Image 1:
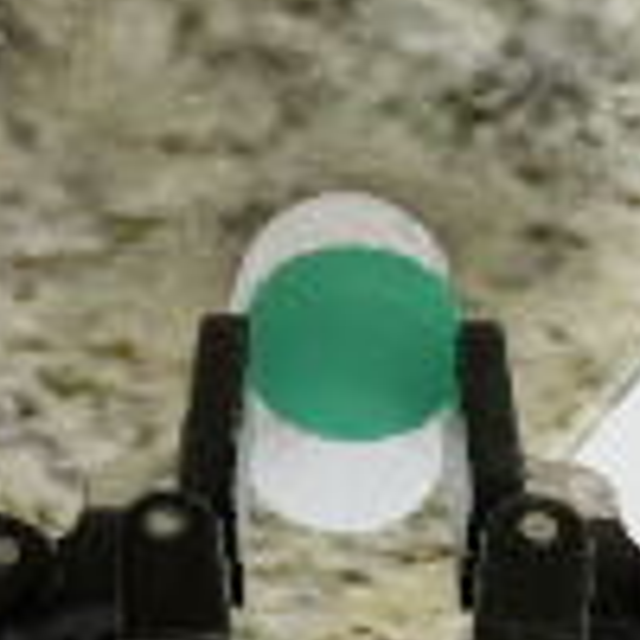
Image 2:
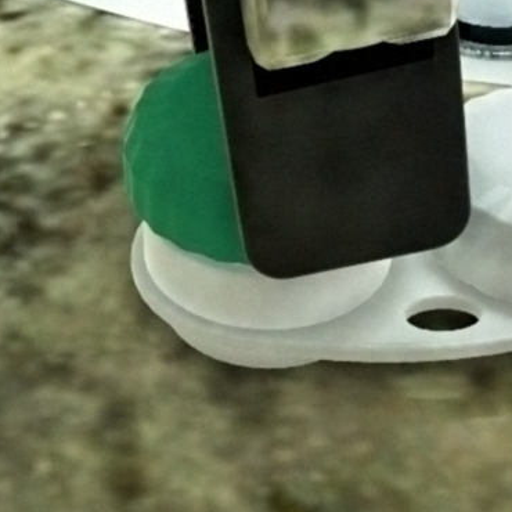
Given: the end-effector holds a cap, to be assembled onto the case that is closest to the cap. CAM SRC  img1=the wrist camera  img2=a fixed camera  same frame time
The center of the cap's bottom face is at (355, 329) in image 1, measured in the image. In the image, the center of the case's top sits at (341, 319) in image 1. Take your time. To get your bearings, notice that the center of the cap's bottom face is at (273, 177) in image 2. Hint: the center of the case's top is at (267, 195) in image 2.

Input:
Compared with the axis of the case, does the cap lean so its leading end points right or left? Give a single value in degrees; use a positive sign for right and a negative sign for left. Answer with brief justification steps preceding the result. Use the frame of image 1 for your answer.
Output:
Leading end at (355, 329)
10 mm back along its center line: (350, 378)
If it were straight, that would be at (349, 379)
The difference has a component of 1.2 px right
At about 7.29 px/mm, that's 1.2 / 7.29 = 0.2 mm
Its back end leans asin(0.2 / 10) = 1° that way, so its leading end points left
So: -1
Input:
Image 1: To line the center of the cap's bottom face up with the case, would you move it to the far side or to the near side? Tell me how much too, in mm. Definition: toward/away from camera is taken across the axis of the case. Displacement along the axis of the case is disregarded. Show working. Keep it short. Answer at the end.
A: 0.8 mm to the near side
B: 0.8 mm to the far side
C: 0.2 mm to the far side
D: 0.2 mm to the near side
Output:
Image 1: leading end at (355, 329), case at (341, 319)
Image 2: leading end at (273, 177), case at (267, 195)
Let g be the gap along the axis, d the offset away from image 1's camera, and s the offset to the right in image 1
s ≈ 2.1 mm
In image 1 it looks 1.1 mm out along the axis: 0.69 g + 0.72 d - 0.01 s = 1.1
In image 2 it looks 0.6 mm across the axis (right is positive): 1.0 d - 0.09 s = 0.6
Solving: g = 0.8 mm, d = 0.8 mm
So: A
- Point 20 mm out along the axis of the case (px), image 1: (327, 423)
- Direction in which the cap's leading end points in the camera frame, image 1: [0.08, -0.64, 0.76]
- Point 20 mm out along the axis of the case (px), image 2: (268, 34)
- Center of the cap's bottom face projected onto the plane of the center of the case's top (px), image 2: (272, 183)
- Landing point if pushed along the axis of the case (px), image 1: (355, 325)
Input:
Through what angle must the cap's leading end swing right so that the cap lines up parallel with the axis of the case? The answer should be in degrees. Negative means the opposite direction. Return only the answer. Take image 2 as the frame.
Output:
-1
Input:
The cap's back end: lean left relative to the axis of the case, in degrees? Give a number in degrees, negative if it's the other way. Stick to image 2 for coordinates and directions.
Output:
1
